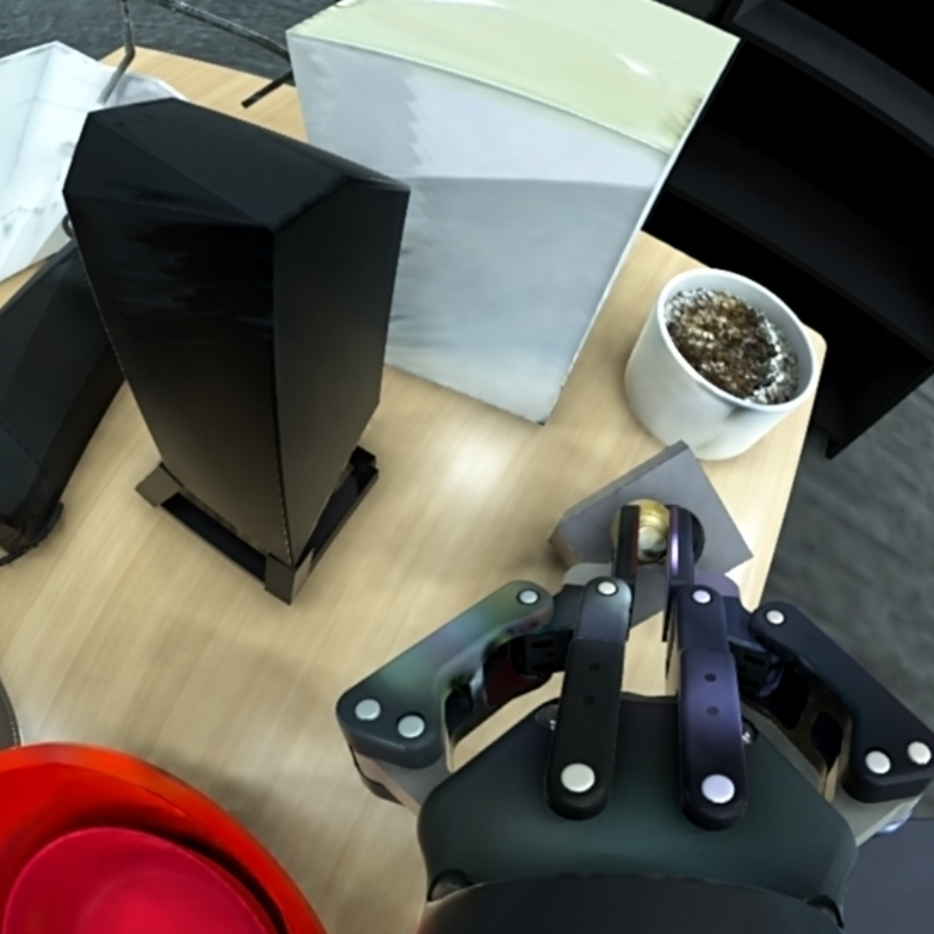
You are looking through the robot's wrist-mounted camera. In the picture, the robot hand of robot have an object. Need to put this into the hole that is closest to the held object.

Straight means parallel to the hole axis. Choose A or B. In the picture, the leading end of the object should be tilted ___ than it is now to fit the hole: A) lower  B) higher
B
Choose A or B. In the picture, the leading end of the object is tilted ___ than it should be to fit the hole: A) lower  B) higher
A
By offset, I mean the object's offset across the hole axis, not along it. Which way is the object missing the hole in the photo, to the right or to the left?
It's missing it to the left.
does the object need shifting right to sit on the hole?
yes
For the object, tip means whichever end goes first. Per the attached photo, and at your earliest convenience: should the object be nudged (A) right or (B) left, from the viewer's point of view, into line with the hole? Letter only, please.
A
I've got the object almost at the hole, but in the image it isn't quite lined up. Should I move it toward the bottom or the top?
bottom
